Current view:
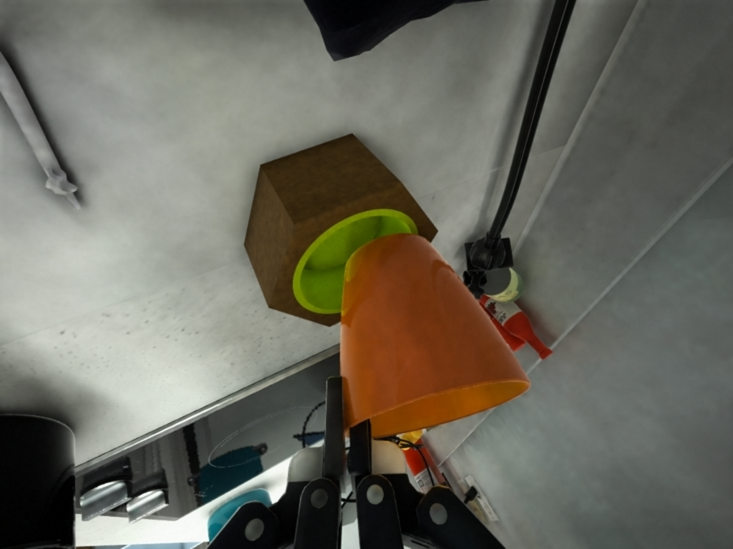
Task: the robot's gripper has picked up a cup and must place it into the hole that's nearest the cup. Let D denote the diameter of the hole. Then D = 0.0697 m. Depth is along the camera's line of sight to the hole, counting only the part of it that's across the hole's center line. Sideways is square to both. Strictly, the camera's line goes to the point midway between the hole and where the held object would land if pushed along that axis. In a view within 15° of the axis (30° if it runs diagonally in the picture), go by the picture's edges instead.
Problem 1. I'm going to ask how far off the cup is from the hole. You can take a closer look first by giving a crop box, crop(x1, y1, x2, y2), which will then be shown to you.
crop(220, 70, 630, 480)
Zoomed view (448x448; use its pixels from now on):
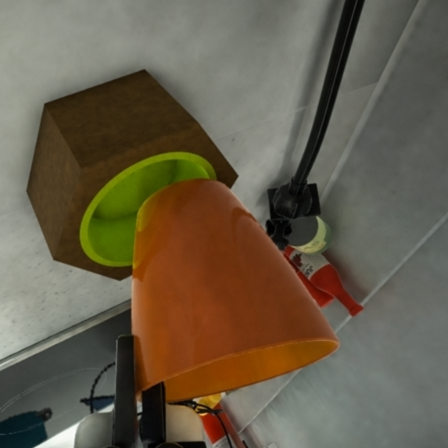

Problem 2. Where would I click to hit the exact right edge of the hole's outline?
(208, 176)

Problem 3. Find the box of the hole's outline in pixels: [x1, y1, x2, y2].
[87, 159, 210, 261]

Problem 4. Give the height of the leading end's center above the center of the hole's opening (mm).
7.3

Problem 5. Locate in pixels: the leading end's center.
(184, 210)

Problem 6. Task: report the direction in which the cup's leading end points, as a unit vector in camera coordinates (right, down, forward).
[-0.21, -0.81, 0.55]

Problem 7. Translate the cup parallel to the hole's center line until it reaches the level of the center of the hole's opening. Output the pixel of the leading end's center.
(177, 200)

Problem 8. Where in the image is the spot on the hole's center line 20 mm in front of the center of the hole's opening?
(171, 244)

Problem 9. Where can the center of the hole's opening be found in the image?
(152, 215)

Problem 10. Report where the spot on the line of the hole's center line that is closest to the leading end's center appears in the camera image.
(159, 225)

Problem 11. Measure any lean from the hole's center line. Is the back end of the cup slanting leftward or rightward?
It slants leftward.

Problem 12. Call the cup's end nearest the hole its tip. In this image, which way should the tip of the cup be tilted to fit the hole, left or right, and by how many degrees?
Left, 16.1 degrees

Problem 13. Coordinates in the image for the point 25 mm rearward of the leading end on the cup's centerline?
(198, 252)

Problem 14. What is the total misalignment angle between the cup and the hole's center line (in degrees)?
16.2
